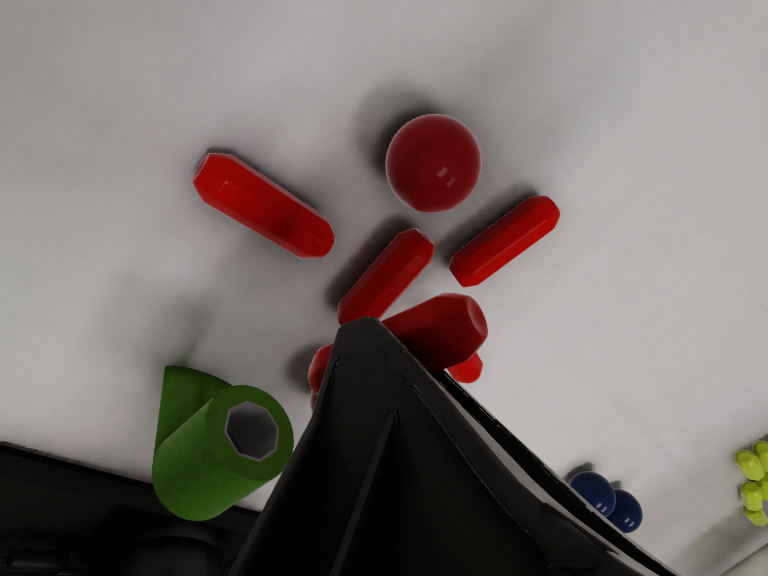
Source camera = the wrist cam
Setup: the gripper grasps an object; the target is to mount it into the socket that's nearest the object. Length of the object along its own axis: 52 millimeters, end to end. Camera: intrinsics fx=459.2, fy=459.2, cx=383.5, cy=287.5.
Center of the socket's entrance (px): [252, 430]
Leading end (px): [321, 380]
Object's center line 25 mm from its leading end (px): [388, 352]
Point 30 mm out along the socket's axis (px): [309, 386]
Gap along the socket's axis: 35 mm
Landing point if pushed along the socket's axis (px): [254, 431]
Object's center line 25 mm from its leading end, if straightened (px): [379, 335]
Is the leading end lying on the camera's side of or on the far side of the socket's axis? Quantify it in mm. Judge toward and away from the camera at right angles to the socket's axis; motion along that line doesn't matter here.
0 mm
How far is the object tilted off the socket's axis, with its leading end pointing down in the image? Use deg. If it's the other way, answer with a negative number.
-12
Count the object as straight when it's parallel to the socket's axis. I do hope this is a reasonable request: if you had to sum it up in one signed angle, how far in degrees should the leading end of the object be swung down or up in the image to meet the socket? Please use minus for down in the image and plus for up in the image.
-12°
